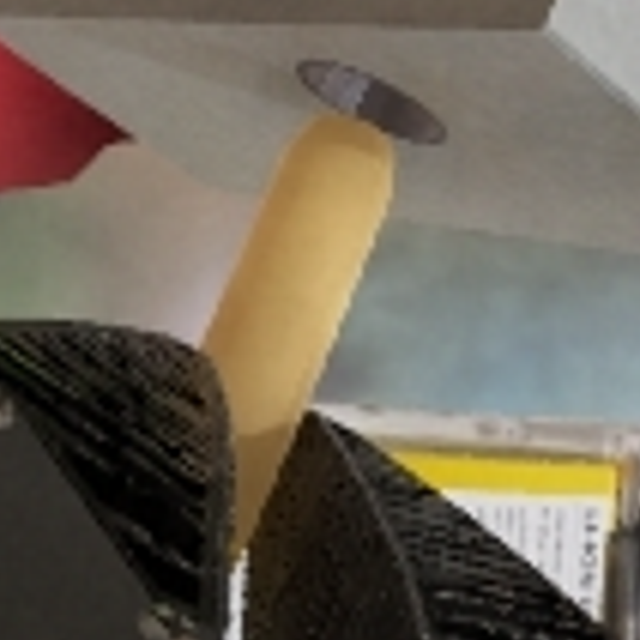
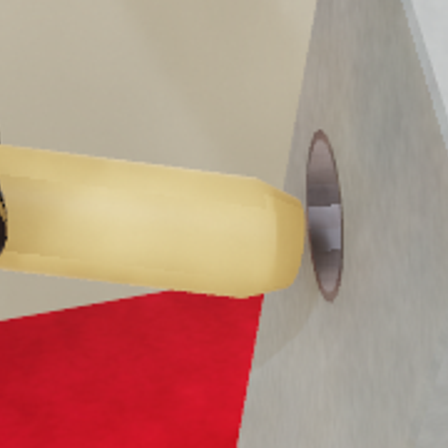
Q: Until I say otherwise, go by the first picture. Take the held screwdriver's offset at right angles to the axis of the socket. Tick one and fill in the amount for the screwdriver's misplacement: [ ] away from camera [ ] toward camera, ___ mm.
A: Away from camera, 3 mm
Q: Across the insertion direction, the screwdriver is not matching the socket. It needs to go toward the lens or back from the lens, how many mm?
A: Toward the lens, 3 mm.
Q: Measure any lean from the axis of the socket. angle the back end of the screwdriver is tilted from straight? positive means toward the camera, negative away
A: +12°
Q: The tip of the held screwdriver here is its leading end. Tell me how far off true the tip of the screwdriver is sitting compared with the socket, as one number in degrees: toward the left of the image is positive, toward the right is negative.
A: 3°
